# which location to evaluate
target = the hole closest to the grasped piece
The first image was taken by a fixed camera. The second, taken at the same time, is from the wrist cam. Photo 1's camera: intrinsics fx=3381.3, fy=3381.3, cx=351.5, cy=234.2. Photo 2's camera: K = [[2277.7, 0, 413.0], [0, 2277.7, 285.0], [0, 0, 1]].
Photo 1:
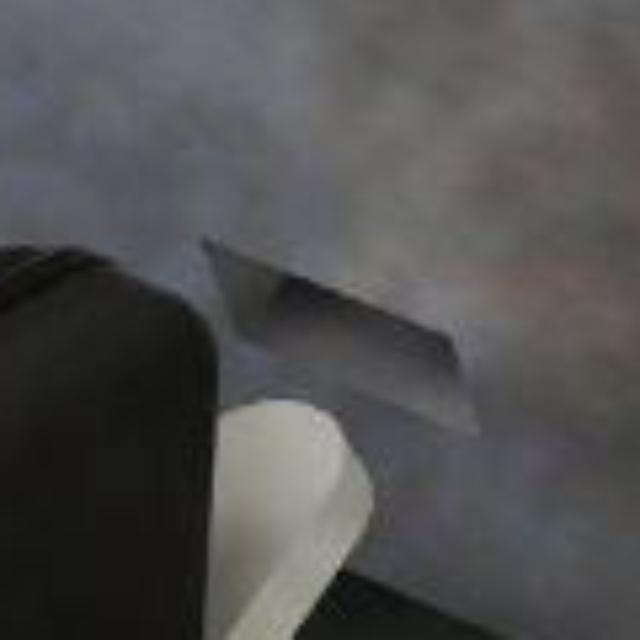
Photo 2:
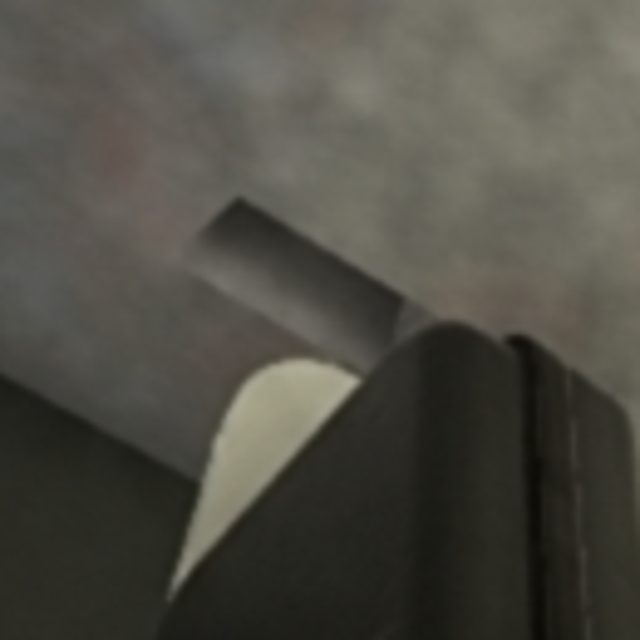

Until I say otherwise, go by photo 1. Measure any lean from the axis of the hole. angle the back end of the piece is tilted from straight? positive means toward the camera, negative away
+3°

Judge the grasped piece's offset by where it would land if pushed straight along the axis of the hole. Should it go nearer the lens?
No

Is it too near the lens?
Yes

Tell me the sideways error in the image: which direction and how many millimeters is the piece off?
Right, 1.3 mm

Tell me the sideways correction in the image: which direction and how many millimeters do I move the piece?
Left, 1.3 mm

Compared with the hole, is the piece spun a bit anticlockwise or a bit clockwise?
anticlockwise

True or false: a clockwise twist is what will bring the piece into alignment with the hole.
True

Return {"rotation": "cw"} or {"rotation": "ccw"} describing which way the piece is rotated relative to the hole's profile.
{"rotation": "ccw"}
